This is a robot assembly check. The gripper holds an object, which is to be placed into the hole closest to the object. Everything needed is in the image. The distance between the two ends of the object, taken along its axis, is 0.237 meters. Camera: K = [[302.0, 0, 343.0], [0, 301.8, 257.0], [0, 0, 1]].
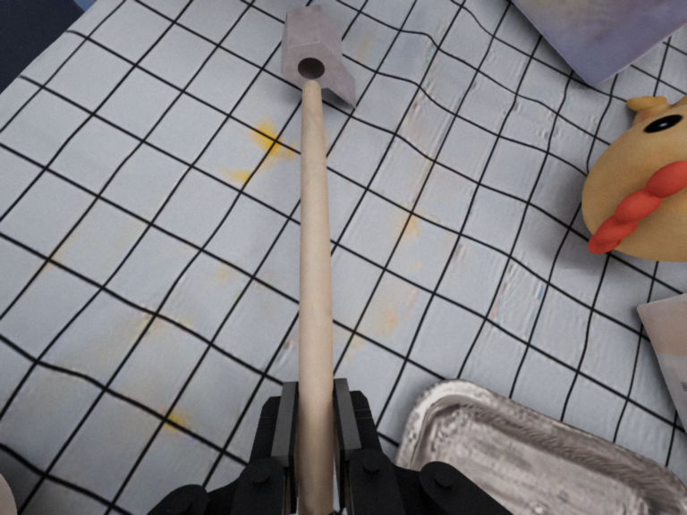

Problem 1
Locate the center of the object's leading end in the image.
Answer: (311,87)

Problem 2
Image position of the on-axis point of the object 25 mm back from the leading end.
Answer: (311,114)

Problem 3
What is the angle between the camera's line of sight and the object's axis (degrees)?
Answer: 34

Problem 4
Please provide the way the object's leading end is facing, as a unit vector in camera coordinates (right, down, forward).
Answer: [-0.05, -0.90, 0.44]

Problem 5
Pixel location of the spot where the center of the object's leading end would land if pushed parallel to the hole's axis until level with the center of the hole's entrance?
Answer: (311,71)

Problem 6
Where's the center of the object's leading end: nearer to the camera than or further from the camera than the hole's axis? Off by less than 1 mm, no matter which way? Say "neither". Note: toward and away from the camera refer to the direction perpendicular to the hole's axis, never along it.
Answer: further

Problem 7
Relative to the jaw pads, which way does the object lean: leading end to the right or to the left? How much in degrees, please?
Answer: 1° right

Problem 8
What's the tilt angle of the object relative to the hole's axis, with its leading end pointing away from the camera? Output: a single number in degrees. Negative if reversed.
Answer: 14
